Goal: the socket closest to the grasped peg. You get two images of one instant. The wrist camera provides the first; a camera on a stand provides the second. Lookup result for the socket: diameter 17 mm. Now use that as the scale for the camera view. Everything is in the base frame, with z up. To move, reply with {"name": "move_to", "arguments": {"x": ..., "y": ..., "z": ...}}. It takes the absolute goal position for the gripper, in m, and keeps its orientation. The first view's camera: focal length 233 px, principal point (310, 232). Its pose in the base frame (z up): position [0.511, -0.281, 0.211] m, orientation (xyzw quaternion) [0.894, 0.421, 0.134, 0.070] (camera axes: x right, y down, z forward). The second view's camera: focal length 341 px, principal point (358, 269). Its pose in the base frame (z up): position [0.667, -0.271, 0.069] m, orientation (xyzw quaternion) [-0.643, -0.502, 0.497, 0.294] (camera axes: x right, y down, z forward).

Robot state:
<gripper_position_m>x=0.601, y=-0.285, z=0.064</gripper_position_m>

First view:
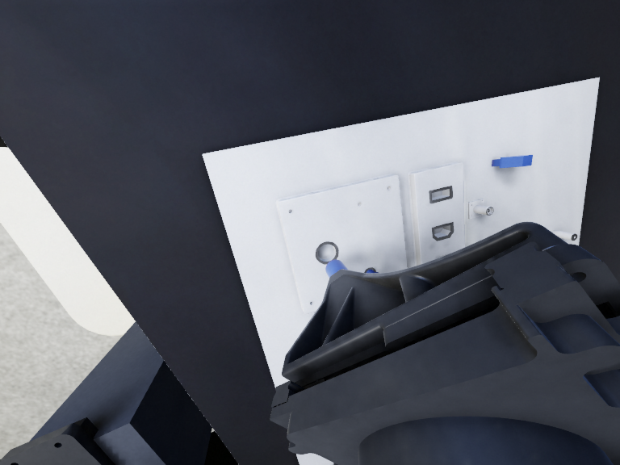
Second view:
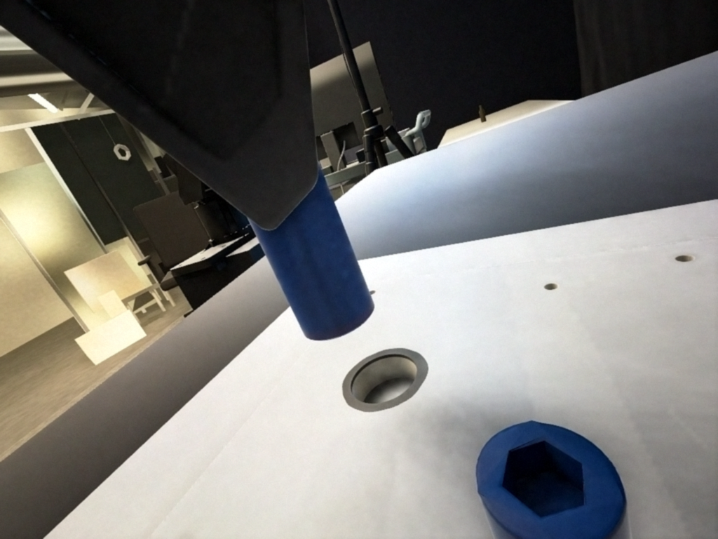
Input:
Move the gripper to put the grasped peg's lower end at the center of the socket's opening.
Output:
{"name": "move_to", "arguments": {"x": 0.596, "y": -0.282, "z": 0.043}}

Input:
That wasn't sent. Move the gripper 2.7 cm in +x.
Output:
{"name": "move_to", "arguments": {"x": 0.628, "y": -0.285, "z": 0.064}}
